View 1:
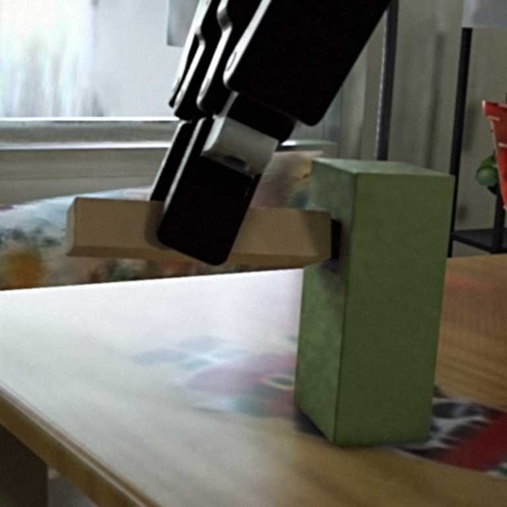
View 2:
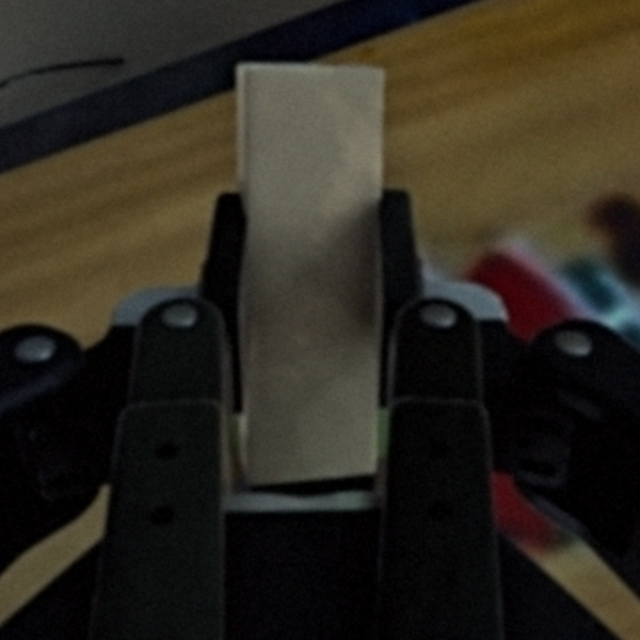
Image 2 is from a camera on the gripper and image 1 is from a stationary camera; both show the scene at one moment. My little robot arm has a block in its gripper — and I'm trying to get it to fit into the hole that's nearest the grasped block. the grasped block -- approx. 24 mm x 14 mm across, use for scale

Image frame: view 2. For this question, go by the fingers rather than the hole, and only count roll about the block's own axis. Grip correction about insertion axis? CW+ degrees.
+11°
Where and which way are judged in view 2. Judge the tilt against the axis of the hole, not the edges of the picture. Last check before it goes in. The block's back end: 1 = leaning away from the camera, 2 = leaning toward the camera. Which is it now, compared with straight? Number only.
2
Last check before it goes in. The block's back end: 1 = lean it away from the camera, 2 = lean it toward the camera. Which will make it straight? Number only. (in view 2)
1
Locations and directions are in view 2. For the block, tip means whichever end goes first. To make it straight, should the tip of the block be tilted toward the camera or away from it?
The tip should be tilted 2° toward the camera.
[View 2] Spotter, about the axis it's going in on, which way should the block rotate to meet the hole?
Clockwise
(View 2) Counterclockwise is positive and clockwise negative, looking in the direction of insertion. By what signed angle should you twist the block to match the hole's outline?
-18°
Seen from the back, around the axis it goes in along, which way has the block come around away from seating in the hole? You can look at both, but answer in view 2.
Counterclockwise
